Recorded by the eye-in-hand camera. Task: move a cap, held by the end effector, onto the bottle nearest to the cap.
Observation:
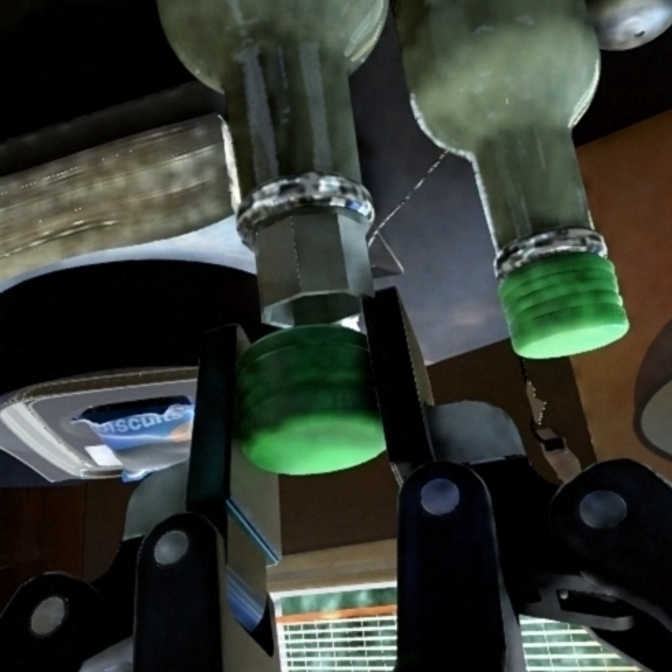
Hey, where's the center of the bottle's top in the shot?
(318, 310)
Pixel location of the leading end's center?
(307, 356)
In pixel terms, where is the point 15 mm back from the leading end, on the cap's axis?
(318, 437)
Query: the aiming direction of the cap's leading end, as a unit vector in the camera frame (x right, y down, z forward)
[-0.12, -0.83, 0.54]
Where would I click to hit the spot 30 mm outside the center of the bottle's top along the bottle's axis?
(342, 486)
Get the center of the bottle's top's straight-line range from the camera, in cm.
12.9 cm
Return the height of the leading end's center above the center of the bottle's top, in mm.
7.1 mm
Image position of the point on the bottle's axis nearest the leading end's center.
(323, 349)
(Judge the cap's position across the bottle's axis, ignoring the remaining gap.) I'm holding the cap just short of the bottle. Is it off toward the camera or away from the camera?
It's off away from the camera.
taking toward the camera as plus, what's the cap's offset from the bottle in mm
-3.2 mm
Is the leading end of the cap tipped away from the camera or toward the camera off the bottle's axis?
Away
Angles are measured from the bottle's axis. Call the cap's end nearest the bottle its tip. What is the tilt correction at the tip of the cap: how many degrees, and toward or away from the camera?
12° toward the camera
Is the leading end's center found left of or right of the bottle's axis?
Left
